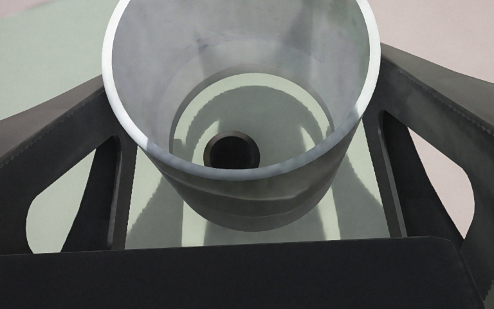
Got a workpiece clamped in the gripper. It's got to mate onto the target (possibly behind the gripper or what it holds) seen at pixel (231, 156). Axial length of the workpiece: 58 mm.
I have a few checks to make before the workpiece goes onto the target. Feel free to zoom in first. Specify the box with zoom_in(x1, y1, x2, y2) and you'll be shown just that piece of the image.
zoom_in(70, 0, 330, 260)
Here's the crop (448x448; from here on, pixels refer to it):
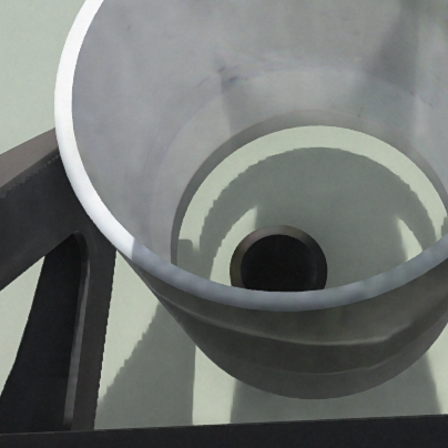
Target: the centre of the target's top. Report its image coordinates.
x=278, y=269
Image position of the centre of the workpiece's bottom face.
x=314, y=250
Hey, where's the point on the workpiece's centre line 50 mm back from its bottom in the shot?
x=295, y=113
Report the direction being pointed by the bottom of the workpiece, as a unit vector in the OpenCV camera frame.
[0.06, 0.31, 0.95]
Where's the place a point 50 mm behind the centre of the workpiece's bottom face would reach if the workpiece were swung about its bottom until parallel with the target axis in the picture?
x=336, y=107
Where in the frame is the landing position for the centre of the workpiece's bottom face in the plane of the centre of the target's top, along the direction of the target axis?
x=313, y=256
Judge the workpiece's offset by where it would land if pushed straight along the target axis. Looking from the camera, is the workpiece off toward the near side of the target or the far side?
Far side
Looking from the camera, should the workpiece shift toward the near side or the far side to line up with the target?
Near side
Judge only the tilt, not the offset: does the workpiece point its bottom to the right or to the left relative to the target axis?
right
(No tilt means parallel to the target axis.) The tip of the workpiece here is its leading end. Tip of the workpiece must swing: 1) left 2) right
1
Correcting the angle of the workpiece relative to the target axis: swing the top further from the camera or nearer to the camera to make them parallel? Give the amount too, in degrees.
further, 2 deg
